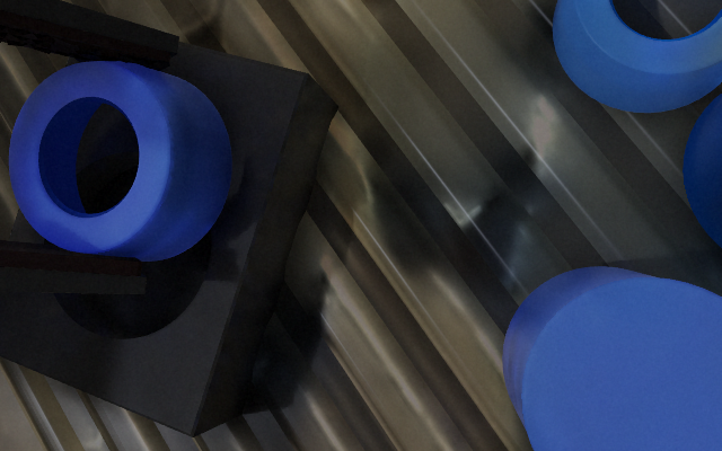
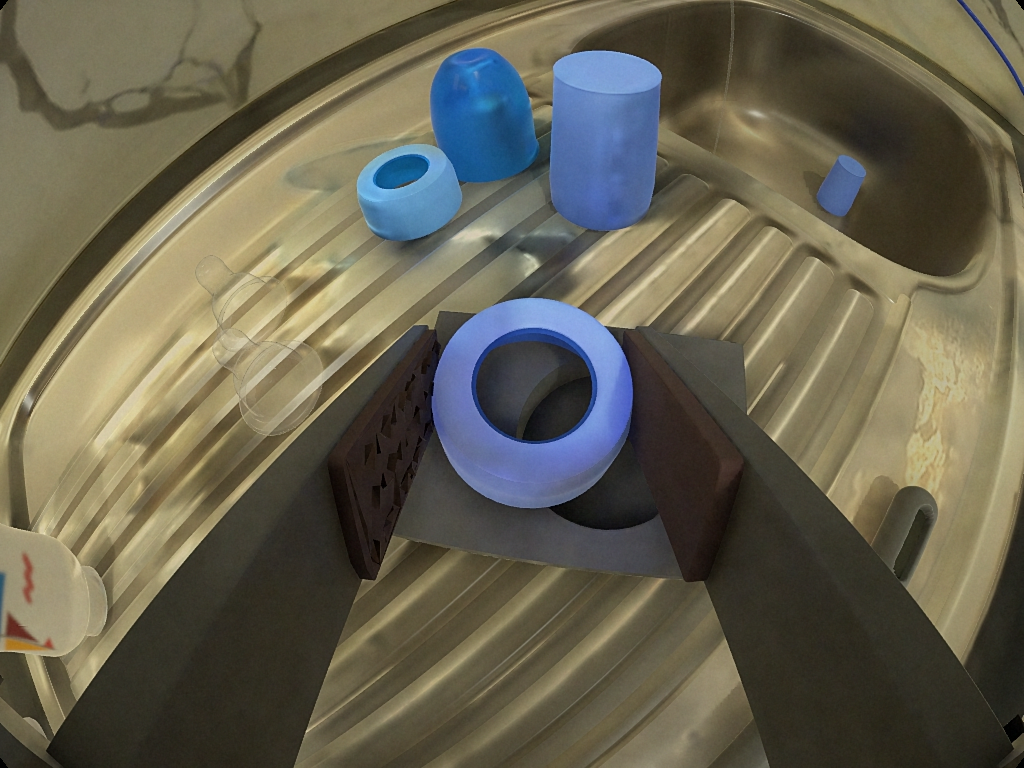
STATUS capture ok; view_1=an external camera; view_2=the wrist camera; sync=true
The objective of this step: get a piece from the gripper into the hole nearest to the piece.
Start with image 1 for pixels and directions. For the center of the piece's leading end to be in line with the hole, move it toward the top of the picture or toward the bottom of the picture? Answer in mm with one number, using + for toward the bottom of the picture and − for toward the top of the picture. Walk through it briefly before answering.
Leading end at [148, 167], hole at [124, 244]
Gap along the axis ≈ 3.3 mm
Pushed straight in, it lands at [155, 169]
Its miss has a component of 79.2 px toward the top of the picture
Scale that way ≈ 4.17 px/mm
Offset = 79.2 / 4.17 = 19.0 mm
Answer: 19.0
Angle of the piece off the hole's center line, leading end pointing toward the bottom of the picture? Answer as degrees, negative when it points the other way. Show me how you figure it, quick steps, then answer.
Leading end at [148, 167]
20 mm back along its center line: [90, 157]
If it were straight, that would be at [94, 148]
The difference has a component of 9.3 px toward the bottom of the picture
At about 4.88 px/mm, that's 9.3 / 4.88 = 1.9 mm
Its back end leans asin(1.9 / 20) = 5° that way, so its leading end points toward the top of the picture
Answer: -5
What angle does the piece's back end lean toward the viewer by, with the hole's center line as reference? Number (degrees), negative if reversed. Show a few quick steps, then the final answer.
If it were straight, the piece would be seen about 33° from end-on
It's seen about 35° from end-on
Its back end leans 35 - 33 = 2° away from the viewer, so its leading end points toward the viewer
Answer: -2
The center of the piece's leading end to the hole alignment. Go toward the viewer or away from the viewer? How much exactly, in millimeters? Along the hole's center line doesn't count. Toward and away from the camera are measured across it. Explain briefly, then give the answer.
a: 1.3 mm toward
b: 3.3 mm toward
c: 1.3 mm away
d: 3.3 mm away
Image 1: leading end at [148, 167], hole at [124, 244]
Image 2: leading end at [531, 415], hole at [608, 436]
Let g be the gap along the axis, d the offset away from image 1's camera, and s the offset downward in image 1
s ≈ -19.0 mm
In image 1 it looks -2.6 mm out along the axis: 0.55 g + 0.83 d + 0.09 s = -2.6
In image 2 it looks -1.5 mm out along the axis: 0.32 g - 0.9 d + 0.29 s = -1.5
Solving: g = 3.3 mm, d = -3.3 mm
Answer: d
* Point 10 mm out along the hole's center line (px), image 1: [98, 240]
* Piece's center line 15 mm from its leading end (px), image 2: [533, 393]
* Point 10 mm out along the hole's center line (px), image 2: [613, 423]
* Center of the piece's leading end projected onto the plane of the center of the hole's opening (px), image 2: [531, 420]
